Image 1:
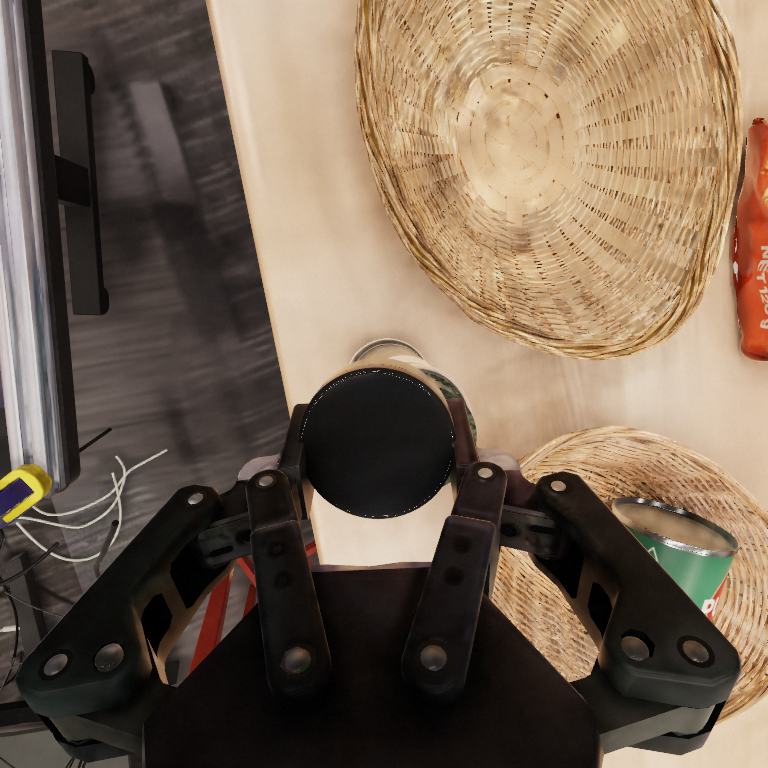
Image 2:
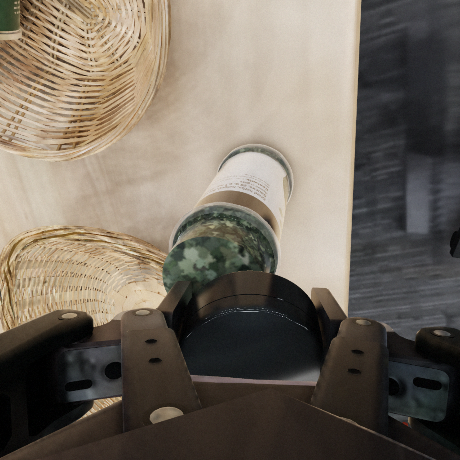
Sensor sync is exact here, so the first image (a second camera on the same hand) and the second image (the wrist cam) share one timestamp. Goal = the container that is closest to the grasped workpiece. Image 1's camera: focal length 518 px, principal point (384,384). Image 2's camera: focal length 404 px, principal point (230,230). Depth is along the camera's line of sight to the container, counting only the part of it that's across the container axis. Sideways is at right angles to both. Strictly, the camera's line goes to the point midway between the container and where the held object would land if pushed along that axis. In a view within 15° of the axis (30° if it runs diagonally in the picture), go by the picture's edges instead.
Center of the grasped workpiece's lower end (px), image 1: (379,428)
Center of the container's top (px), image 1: (423,439)
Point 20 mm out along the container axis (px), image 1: (433,457)
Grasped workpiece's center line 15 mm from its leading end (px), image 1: (377,442)
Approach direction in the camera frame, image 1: [-0.11, -0.20, 0.97]
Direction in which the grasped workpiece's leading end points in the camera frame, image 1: [0.05, -0.20, 0.98]
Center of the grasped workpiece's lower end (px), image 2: (250,326)
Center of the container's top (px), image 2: (212,283)
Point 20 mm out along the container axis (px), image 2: (199,315)
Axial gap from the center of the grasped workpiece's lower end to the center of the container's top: 0.011 m
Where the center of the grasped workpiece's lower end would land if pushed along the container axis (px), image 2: (254,307)
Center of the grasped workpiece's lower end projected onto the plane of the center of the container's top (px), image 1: (376,419)

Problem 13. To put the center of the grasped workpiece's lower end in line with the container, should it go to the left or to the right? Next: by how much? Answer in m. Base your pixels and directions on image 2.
Left, 0.019 m

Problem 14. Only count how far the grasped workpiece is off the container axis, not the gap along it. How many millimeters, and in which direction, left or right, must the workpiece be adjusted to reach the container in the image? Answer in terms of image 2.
19 mm, left

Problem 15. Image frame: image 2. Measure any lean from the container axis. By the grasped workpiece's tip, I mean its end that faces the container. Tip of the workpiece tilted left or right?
Left

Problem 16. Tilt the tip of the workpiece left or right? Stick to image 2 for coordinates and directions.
Right

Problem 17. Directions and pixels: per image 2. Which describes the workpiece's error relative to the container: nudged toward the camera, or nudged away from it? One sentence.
It's nudged away from the camera.

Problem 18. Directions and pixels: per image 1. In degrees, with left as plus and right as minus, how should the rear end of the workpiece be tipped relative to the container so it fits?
-8°

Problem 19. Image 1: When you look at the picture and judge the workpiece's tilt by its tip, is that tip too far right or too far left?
The tip is too far right.
